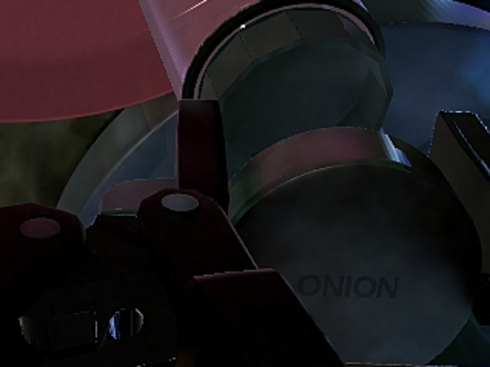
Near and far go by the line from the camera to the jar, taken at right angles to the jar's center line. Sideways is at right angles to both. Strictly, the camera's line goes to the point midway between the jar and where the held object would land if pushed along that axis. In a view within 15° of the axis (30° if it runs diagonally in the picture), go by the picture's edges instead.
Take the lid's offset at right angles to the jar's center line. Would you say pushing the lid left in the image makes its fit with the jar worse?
Yes
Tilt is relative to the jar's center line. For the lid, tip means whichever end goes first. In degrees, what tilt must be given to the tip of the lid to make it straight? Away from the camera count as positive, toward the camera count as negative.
-21°
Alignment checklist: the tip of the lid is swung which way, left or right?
right
